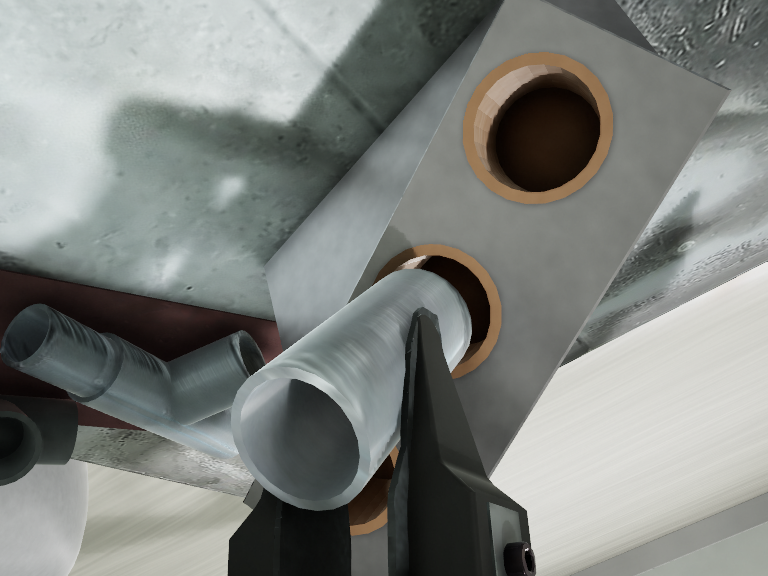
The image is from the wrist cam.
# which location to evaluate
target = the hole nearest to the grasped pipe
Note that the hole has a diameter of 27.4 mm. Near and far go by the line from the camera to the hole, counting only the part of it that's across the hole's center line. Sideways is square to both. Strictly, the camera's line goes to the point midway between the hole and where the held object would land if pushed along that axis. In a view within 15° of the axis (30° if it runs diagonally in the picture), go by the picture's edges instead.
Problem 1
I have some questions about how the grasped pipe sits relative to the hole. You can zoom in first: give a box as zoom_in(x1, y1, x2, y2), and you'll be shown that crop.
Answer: zoom_in(280, 150, 640, 510)
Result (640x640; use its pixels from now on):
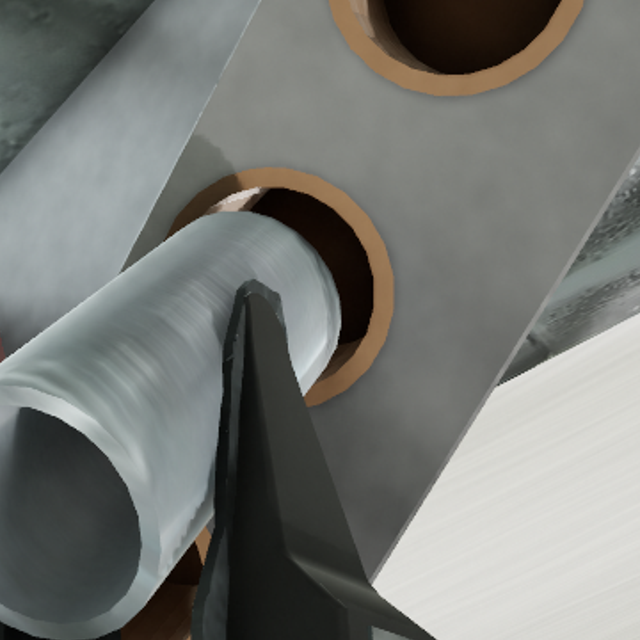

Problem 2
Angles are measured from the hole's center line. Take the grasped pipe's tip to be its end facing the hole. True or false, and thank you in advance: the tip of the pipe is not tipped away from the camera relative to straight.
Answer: True

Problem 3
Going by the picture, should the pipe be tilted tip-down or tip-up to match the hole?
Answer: tip-down

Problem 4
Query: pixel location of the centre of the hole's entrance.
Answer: (271, 290)

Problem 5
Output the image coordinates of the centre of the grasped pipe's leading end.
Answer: (244, 306)

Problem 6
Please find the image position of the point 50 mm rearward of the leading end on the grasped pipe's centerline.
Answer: (49, 499)

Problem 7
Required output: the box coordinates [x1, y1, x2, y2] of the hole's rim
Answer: [173, 187, 373, 392]

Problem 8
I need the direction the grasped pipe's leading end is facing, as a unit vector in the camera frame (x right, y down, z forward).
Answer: [0.39, -0.30, 0.87]

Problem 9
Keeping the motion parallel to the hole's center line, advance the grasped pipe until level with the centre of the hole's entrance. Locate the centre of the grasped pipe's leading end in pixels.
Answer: (268, 291)

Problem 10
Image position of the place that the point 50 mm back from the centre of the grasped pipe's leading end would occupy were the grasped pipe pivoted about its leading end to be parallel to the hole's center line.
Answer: (94, 398)

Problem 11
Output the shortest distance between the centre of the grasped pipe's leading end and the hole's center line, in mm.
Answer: 0 mm
